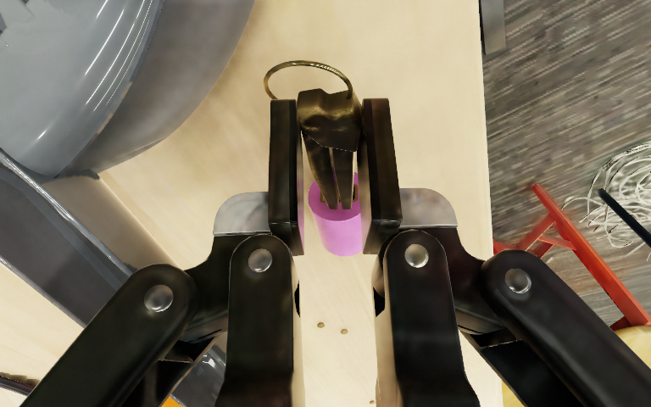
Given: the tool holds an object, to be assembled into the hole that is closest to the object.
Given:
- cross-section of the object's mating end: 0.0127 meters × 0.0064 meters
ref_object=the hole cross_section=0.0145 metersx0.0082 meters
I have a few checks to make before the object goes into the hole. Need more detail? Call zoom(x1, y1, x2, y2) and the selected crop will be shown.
zoom(260, 110, 420, 270)
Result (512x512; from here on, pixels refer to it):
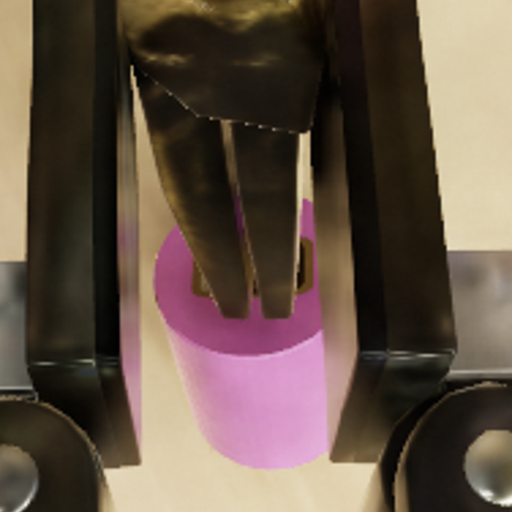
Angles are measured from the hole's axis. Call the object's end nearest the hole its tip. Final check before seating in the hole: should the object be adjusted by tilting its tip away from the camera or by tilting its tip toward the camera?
It should be adjusted by tilting its tip 7° toward the camera.
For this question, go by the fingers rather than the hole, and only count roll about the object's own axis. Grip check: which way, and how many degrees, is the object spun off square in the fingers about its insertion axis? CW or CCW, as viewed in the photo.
CW 9°
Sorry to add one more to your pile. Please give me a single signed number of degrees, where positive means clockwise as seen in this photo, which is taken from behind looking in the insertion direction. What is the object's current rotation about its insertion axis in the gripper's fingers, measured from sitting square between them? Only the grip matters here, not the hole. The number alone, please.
9
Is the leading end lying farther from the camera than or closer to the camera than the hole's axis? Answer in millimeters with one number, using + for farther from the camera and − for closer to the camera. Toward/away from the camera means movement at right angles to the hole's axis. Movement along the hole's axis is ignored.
-7.4
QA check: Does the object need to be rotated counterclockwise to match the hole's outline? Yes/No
Yes
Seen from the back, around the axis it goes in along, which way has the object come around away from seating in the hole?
Clockwise
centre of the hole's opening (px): (252, 268)
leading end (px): (256, 301)
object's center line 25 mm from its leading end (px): (241, 209)
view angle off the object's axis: 25 deg
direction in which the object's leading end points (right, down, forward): [0.11, 0.42, 0.90]
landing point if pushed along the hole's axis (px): (258, 313)
